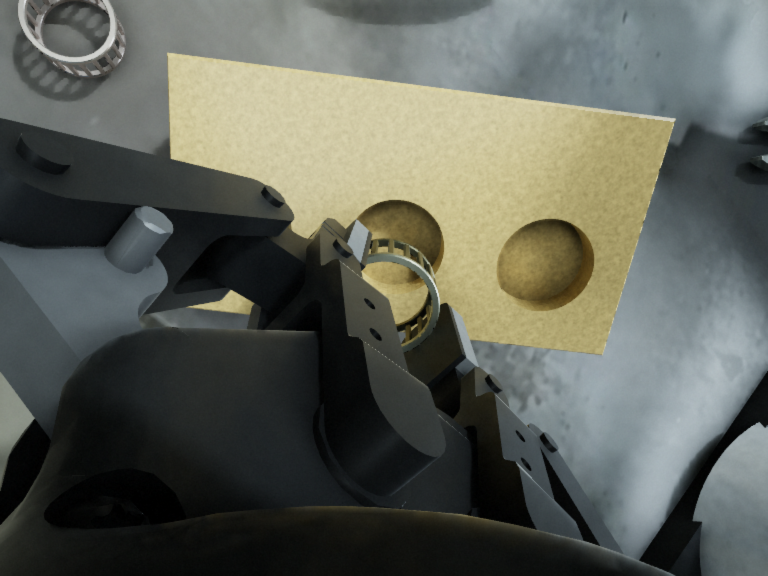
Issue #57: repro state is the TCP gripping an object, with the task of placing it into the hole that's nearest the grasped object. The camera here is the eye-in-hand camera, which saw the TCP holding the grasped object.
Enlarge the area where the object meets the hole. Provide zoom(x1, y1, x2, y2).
zoom(260, 170, 500, 410)
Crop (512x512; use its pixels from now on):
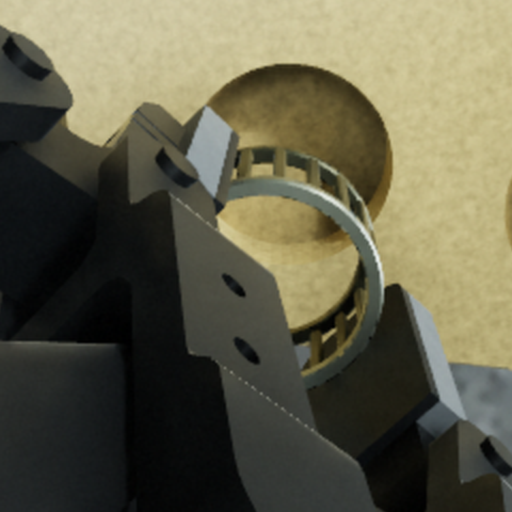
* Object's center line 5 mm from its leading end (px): (266, 259)

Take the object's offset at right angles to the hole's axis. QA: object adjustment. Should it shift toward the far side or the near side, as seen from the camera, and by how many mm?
Near side, 8.5 mm

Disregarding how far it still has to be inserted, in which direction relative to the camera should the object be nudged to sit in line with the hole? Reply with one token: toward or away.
toward
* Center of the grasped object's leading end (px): (267, 248)
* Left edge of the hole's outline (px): (184, 167)
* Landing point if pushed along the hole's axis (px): (268, 215)
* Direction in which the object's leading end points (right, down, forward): [0.03, -0.36, 0.93]
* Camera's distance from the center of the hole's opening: 17.3 cm
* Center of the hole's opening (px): (288, 167)
